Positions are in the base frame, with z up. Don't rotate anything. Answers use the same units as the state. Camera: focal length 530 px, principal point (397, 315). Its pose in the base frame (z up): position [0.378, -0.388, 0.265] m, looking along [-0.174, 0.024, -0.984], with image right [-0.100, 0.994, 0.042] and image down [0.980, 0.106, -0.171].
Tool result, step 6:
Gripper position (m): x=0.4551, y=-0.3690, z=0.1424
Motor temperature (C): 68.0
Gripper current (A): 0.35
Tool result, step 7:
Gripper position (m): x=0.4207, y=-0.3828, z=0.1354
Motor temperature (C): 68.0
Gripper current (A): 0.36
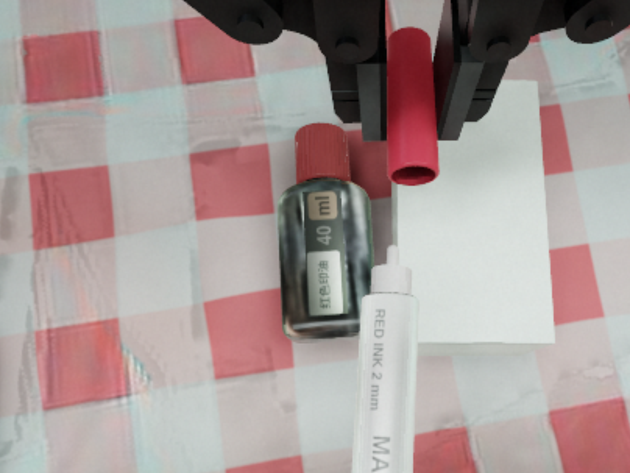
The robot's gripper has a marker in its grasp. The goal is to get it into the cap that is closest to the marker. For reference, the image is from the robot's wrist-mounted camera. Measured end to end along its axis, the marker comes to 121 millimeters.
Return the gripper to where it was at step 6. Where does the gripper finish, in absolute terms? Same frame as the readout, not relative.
x=0.4551, y=-0.3690, z=0.1424
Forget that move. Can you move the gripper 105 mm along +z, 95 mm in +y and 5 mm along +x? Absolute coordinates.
x=0.4257, y=-0.2878, z=0.2404
